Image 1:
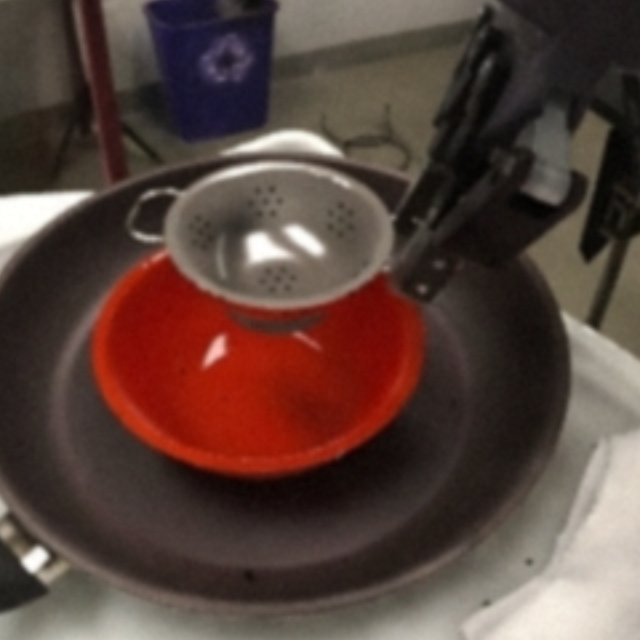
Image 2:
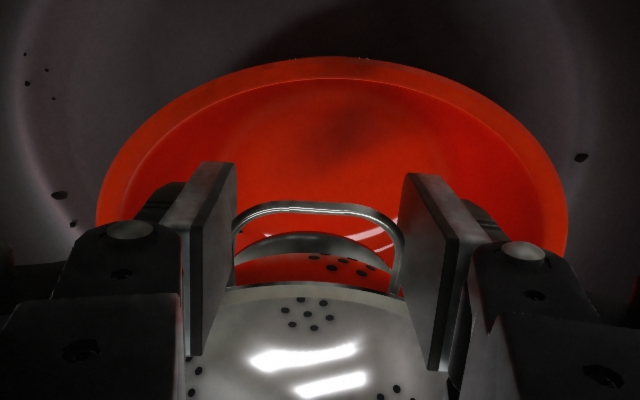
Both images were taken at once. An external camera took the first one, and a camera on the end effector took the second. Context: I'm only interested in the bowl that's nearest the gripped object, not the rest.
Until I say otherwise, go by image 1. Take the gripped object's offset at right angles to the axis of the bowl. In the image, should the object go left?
Yes
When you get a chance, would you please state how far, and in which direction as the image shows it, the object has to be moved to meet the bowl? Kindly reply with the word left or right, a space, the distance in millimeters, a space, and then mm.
left 10.1 mm
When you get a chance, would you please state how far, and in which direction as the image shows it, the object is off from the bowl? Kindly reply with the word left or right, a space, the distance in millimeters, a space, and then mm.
right 10.1 mm
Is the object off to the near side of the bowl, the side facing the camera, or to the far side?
far
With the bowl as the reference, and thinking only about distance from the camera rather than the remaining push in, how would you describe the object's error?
Further from the camera than the target
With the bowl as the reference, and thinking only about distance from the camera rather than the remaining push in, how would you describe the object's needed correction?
Closer to the camera
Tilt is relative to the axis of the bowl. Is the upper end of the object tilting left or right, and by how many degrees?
Right, 2 degrees
